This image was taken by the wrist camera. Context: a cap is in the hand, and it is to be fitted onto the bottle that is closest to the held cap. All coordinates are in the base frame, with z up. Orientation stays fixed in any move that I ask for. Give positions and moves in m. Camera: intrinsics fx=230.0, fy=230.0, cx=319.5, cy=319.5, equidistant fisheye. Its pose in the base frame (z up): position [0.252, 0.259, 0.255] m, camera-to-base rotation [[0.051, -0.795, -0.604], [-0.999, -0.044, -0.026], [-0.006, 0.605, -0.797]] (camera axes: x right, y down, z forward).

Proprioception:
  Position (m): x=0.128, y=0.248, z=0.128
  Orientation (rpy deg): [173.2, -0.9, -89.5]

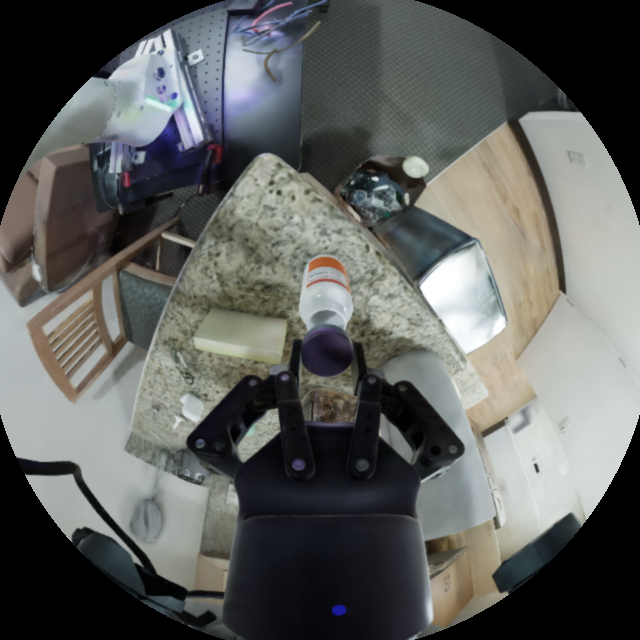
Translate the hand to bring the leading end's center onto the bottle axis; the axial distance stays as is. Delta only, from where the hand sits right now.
x=0.004, y=0.000, z=0.000
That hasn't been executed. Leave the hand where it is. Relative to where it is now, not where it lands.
x=0.000, y=0.000, z=0.000
